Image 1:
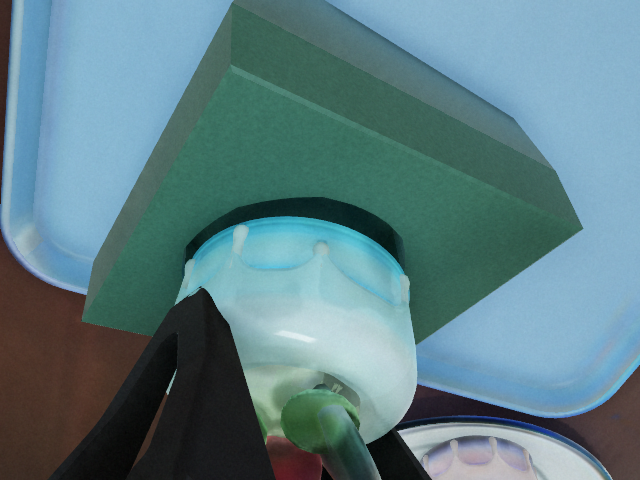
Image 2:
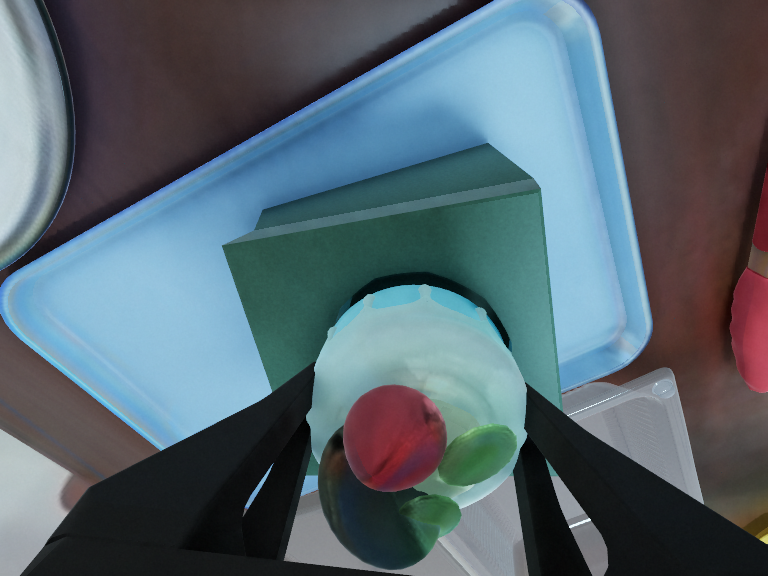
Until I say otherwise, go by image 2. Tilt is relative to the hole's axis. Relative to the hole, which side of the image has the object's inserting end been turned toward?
Left
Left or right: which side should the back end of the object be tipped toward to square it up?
Left
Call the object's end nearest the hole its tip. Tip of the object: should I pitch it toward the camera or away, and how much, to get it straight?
Toward, 4.3°
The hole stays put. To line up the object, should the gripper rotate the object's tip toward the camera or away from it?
Rotate the tip 4.3° toward the camera.
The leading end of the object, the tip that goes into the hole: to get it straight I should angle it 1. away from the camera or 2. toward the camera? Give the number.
2
